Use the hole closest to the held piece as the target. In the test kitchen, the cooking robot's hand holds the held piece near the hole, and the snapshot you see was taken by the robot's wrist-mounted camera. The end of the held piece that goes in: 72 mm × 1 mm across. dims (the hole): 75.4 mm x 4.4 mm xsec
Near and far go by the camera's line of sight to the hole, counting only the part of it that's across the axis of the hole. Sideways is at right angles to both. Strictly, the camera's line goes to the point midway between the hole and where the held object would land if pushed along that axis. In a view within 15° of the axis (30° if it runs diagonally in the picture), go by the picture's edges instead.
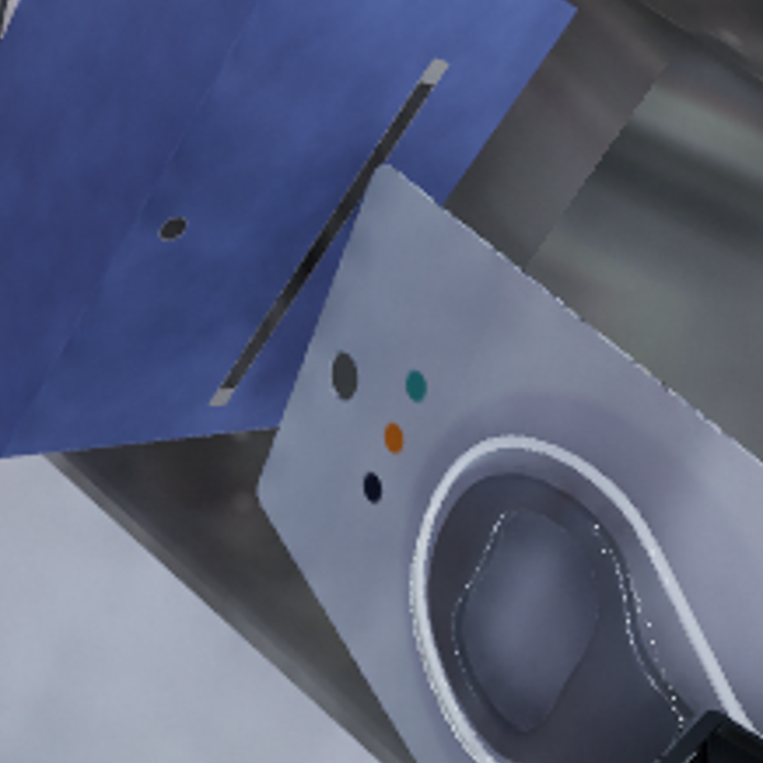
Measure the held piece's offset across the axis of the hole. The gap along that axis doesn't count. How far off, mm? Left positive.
12.0 mm

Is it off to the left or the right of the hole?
left

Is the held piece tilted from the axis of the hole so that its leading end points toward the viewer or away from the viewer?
away

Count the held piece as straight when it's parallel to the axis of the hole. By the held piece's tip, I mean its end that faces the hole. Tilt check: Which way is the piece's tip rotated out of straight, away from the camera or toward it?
The tip is rotated 13° away from the camera.

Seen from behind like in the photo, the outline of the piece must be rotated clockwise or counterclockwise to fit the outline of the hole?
clockwise
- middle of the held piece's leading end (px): (313, 338)
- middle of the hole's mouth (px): (320, 246)
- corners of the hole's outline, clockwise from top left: (420, 80), (433, 85), (234, 388), (219, 389)
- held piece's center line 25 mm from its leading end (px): (388, 430)
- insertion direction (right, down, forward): [-0.57, -0.58, 0.58]
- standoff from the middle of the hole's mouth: 15.6 mm
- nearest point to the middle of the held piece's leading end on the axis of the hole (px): (367, 299)
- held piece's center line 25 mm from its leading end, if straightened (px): (397, 443)
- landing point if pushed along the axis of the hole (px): (267, 282)
